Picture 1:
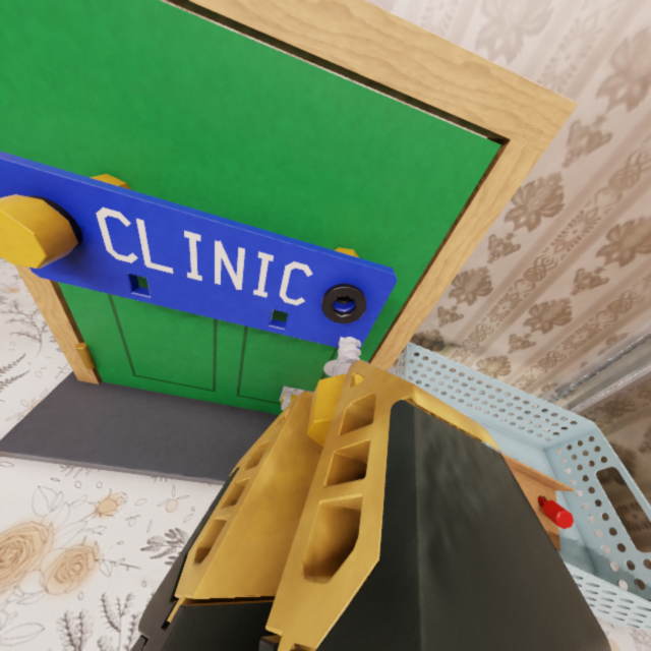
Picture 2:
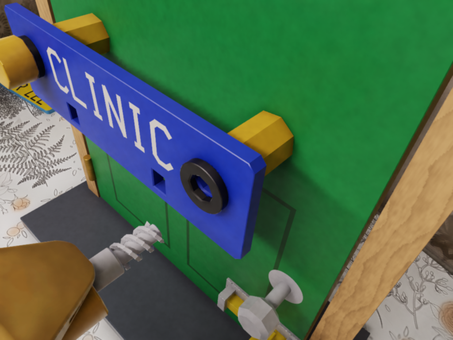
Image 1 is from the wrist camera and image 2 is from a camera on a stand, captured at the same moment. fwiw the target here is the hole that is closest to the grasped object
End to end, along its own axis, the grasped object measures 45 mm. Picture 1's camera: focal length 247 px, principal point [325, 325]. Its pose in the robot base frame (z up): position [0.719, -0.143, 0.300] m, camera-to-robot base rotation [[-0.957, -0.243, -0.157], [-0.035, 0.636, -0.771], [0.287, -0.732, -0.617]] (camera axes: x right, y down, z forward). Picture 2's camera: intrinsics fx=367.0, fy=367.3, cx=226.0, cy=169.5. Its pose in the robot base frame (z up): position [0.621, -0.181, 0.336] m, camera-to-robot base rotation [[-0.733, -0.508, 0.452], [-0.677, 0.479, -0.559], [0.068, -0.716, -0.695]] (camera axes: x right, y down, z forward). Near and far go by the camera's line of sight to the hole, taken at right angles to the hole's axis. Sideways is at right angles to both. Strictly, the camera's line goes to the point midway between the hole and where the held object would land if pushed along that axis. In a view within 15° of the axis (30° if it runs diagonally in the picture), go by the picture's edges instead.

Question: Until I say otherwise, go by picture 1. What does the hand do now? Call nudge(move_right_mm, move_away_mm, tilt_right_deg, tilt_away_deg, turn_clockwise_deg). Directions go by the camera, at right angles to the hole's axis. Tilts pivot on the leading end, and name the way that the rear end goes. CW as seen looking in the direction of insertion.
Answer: nudge(-2.1, -2.6, 5, -2, 0)

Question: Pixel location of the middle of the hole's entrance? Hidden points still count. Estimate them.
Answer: [344, 306]

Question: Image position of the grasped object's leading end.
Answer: [349, 340]

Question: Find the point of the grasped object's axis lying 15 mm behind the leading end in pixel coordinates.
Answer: [348, 366]

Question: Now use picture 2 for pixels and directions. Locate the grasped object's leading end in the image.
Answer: [157, 230]

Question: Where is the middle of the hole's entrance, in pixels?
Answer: [200, 189]

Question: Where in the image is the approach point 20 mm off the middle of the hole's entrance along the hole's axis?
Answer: [160, 216]

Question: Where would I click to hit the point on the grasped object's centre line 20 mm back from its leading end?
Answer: [108, 265]

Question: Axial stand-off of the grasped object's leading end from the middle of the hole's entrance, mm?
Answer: 24.2 mm

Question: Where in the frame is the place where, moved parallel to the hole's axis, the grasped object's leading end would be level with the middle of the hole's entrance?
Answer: [205, 195]

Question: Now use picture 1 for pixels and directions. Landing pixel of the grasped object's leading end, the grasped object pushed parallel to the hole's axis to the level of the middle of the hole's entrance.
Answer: [348, 310]
